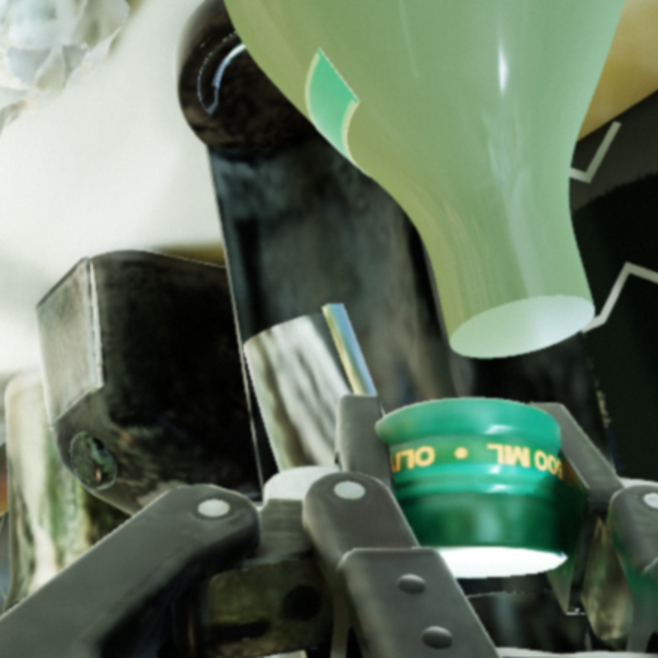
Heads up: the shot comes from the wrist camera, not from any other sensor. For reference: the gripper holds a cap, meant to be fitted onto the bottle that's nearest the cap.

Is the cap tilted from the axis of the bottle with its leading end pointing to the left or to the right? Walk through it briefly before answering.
Leading end at (464, 426)
20 mm back along its center line: (468, 543)
If it were straight, that would be at (489, 542)
The difference has a component of 20.6 px to the left
At about 6.26 px/mm, that's 20.6 / 6.26 = 3.3 mm
Its back end leans asin(3.3 / 20) = 9° that way, so its leading end points to the right
Final answer: right

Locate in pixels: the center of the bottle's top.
(521, 328)

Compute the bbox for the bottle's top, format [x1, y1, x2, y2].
[448, 295, 594, 357]

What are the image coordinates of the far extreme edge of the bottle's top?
(524, 353)

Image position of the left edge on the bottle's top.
(449, 345)

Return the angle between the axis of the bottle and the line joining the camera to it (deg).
69°

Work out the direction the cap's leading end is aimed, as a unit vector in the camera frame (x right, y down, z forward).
[0.03, -0.94, 0.35]

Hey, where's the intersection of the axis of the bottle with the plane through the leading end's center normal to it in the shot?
(542, 413)

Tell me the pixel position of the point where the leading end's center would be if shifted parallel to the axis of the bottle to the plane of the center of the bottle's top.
(446, 341)
